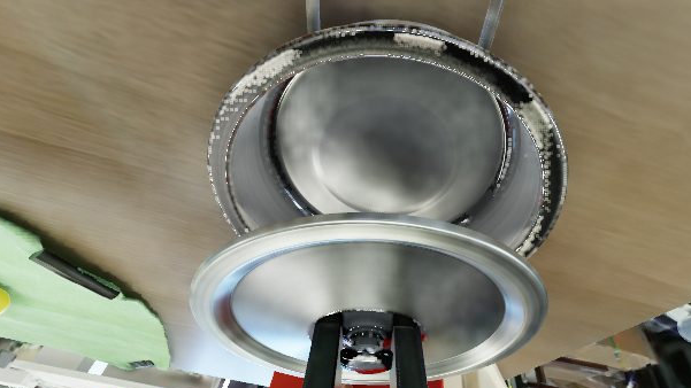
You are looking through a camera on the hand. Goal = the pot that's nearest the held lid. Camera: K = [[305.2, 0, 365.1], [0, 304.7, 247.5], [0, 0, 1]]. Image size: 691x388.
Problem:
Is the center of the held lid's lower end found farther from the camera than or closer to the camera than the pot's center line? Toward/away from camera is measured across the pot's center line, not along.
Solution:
Farther
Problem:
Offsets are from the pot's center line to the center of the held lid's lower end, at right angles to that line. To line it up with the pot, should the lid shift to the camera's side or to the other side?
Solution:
the camera's side
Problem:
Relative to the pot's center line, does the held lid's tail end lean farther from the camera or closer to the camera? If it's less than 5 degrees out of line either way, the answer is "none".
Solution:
none
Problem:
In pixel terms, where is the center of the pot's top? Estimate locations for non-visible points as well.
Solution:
[377, 222]
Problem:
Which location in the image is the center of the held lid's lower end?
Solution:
[367, 324]
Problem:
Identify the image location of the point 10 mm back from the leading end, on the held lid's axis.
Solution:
[366, 357]
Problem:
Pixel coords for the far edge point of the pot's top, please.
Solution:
[367, 303]
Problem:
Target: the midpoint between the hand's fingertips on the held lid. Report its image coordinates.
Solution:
[366, 345]
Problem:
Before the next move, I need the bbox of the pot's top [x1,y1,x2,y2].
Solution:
[206, 23, 570, 304]
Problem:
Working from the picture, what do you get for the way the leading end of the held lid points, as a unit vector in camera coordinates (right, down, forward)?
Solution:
[0.02, -0.77, 0.64]
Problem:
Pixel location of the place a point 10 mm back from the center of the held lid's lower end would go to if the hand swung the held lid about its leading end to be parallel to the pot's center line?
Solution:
[363, 357]
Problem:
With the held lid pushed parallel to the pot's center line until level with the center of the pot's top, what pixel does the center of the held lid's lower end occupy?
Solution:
[374, 264]
